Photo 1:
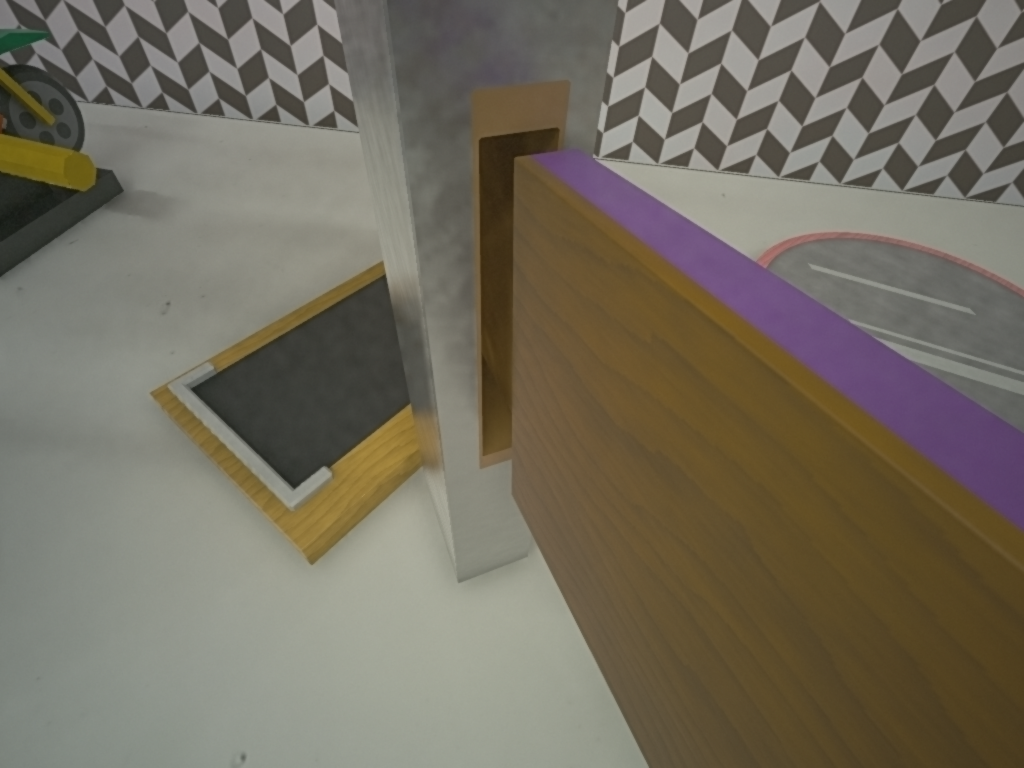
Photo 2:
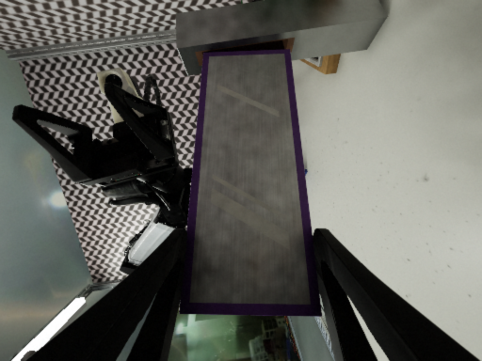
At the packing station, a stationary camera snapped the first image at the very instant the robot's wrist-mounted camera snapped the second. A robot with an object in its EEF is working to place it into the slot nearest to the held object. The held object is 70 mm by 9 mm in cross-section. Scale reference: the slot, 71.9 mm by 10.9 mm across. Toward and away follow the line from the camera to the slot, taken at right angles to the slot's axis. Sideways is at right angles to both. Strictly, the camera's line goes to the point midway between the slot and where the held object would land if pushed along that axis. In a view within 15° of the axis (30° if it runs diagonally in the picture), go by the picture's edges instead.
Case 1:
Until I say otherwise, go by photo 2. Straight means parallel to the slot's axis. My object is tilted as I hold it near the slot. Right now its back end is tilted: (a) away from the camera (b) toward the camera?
b

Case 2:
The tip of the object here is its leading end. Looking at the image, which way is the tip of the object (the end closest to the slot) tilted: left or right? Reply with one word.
right

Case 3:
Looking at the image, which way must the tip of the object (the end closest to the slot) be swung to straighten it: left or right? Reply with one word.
left

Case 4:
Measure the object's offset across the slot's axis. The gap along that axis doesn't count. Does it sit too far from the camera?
No.

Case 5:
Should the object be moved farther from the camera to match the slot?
Yes

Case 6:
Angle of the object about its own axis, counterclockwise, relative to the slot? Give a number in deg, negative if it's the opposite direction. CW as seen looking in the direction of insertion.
-1

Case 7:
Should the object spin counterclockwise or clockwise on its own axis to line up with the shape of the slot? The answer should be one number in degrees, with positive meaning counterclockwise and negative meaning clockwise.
1
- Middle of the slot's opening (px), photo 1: (510, 339)
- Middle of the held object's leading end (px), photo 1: (535, 365)
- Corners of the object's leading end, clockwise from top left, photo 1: (513, 156), (578, 147), (548, 480), (510, 493)
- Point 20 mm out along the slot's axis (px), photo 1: (557, 425)
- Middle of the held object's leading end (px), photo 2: (246, 56)
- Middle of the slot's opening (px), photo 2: (245, 52)
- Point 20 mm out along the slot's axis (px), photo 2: (248, 69)
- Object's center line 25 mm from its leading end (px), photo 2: (246, 79)
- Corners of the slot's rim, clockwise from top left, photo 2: (201, 52), (288, 39), (285, 52), (204, 64)
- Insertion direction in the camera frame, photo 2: [-0.12, -0.94, 0.30]
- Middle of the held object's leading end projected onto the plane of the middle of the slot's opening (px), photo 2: (245, 49)
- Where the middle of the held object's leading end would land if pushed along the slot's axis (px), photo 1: (519, 338)
